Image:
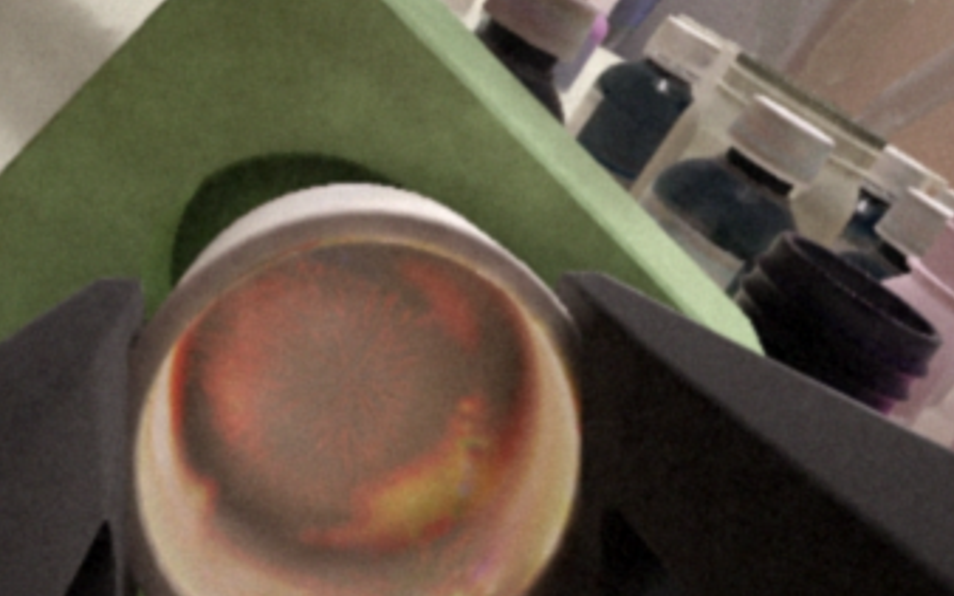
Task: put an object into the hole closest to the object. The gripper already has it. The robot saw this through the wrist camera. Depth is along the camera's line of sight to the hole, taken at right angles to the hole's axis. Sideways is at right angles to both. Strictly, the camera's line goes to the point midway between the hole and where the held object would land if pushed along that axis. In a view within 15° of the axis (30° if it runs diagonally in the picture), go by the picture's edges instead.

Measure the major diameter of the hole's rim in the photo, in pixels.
352 px

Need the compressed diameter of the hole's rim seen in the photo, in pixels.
324 px

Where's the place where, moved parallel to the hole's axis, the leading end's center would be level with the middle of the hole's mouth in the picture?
(386,289)

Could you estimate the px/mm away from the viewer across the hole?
10.5

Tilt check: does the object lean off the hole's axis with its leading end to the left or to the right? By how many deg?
Left, 9°

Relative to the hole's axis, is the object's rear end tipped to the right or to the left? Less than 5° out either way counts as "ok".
Right

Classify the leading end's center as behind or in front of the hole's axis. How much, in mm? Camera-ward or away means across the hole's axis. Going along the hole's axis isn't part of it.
In front, 6.5 mm

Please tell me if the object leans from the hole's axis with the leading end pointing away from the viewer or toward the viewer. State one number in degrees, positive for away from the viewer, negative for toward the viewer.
11

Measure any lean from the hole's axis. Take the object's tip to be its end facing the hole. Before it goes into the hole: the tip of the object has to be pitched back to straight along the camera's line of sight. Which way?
Toward the lens

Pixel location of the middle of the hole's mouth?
(302,322)

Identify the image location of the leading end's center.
(349,372)

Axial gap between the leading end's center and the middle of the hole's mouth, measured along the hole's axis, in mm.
17.3 mm

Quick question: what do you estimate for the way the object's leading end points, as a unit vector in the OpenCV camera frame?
[-0.08, -0.05, 1.00]
